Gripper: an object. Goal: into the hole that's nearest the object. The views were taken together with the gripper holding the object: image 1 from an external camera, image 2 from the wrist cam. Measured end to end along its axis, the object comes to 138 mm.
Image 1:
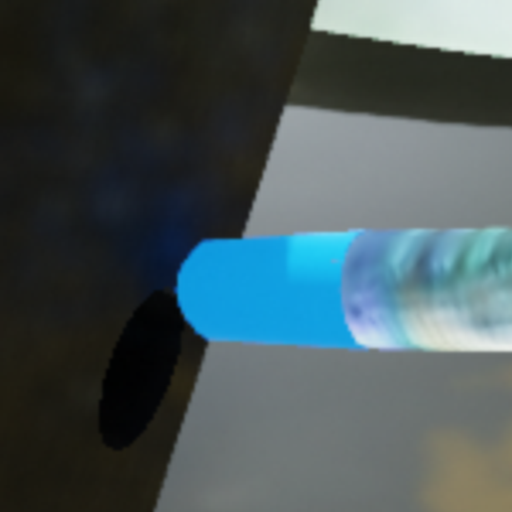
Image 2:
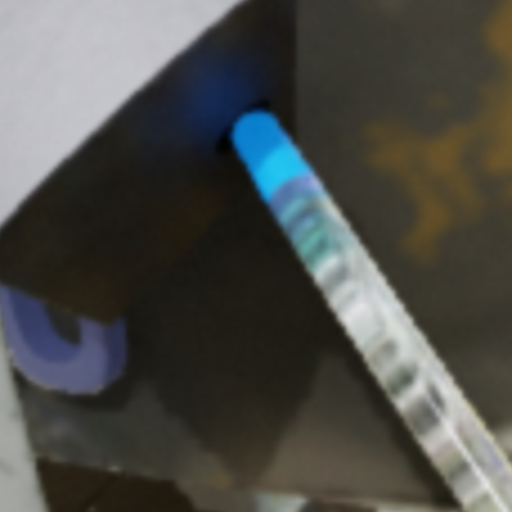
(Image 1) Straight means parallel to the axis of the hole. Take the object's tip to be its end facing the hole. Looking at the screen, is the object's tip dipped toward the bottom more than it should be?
Yes

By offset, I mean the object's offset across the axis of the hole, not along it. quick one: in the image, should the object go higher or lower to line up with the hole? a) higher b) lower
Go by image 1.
b

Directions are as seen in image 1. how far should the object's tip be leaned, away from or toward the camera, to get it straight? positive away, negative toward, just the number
-16°

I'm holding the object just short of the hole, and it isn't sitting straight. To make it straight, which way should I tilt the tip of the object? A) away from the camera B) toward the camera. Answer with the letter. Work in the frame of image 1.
B
